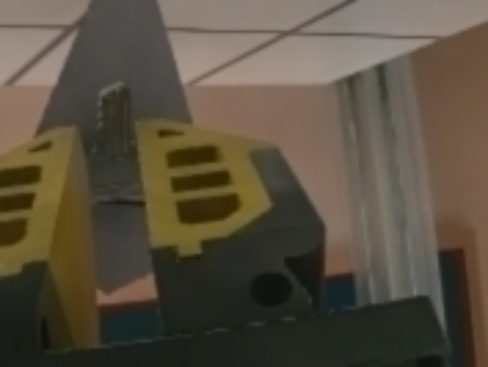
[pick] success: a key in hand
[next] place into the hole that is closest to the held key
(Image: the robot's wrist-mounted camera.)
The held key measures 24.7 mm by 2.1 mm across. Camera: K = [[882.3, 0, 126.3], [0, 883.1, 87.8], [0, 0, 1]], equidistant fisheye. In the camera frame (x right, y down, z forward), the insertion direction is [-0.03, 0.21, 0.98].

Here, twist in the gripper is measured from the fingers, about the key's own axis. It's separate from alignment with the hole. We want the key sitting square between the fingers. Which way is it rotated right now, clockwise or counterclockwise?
Right now it's rotated counterclockwise, by 5.5°.
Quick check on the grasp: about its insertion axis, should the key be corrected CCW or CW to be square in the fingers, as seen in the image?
CW
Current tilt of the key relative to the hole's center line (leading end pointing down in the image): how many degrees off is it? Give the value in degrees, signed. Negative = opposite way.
18.6
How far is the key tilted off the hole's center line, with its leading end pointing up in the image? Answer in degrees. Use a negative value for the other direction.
-18.6
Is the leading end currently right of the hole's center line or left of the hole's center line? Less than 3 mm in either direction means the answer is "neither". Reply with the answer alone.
neither
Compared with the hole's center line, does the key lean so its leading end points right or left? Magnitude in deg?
Right, 1.1°
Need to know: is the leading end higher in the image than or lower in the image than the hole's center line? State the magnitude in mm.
0 mm
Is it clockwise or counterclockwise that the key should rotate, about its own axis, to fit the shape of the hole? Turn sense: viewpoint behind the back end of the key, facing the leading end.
Clockwise
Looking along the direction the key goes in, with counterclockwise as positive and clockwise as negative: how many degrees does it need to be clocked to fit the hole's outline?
-13.8°
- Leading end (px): (114, 196)
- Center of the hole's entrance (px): (113, 196)
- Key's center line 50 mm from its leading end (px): (112, 91)
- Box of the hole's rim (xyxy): [59, 184, 168, 207]
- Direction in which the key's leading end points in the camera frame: [-0.01, 0.51, 0.86]
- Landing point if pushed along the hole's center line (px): (114, 198)
